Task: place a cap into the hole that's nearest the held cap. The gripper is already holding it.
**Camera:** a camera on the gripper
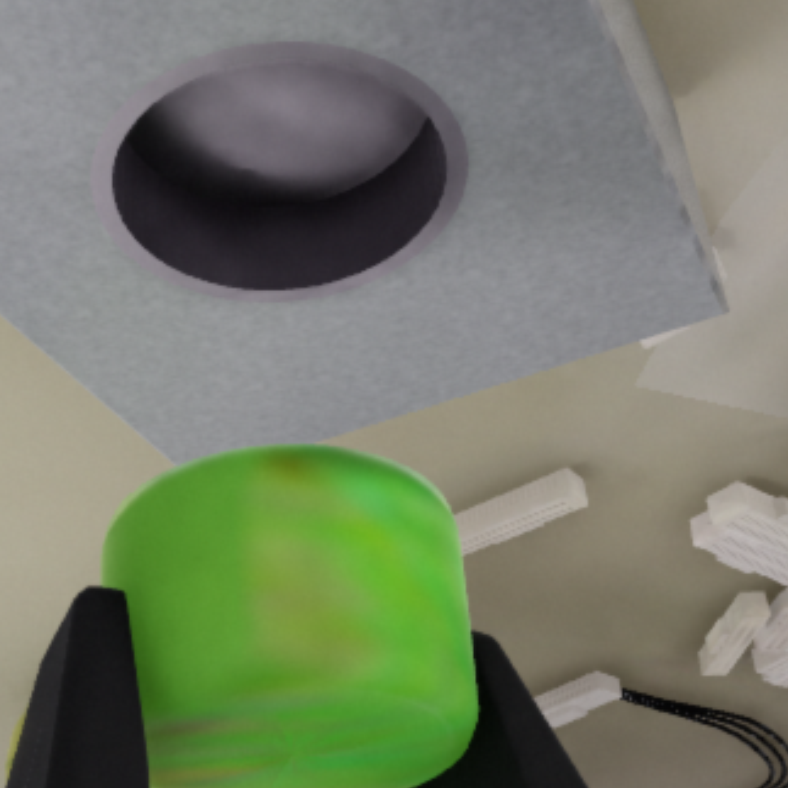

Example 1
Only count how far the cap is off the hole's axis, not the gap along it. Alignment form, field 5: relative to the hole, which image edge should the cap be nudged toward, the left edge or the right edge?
Right edge
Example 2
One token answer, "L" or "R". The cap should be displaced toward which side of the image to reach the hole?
R
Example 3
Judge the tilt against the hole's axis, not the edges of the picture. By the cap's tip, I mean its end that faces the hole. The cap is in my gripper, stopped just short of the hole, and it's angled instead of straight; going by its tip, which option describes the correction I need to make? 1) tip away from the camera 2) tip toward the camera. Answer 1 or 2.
2
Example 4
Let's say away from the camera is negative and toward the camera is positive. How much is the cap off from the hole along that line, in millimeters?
-5.8 mm
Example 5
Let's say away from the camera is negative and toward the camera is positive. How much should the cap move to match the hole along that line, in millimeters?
+5.8 mm
